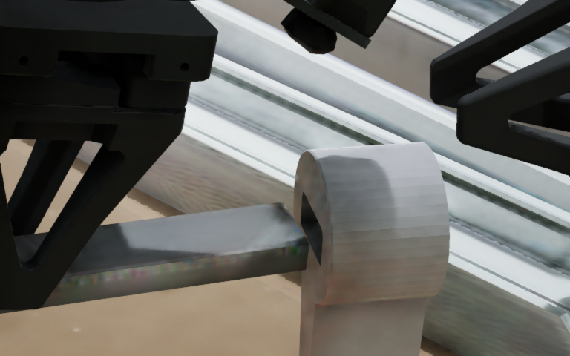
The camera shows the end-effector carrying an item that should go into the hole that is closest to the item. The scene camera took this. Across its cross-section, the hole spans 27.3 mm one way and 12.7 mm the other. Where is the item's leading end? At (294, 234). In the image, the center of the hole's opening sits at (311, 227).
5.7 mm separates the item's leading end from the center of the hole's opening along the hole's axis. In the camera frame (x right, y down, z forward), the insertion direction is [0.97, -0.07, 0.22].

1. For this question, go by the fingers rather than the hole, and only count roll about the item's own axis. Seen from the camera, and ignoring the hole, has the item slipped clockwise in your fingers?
Yes

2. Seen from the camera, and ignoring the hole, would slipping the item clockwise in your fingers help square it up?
No

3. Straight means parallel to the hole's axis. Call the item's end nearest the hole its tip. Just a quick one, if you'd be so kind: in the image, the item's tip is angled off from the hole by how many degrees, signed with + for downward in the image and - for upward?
-3°

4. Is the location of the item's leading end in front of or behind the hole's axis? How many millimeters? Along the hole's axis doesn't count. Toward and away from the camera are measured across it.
0 mm

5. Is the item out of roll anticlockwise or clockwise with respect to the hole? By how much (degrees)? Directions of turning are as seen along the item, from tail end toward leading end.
clockwise, 6 degrees

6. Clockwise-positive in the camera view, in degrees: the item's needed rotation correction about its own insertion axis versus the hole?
-6°

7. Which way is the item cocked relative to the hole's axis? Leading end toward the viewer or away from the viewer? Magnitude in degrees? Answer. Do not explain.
away, 9 degrees

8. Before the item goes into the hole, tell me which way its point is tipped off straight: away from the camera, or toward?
Away

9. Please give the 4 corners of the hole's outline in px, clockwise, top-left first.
(302, 189), (323, 232), (320, 267), (300, 223)

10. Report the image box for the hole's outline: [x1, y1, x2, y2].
[300, 189, 323, 267]

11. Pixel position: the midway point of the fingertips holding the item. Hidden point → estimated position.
(4, 285)

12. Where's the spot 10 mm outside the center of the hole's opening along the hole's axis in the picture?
(280, 229)

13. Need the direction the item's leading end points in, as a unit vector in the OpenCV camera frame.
[0.92, -0.11, 0.37]

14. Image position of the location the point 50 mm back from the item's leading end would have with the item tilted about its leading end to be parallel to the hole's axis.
(137, 246)

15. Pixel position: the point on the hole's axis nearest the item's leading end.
(294, 228)

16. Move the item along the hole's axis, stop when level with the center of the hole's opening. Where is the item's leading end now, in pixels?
(311, 232)
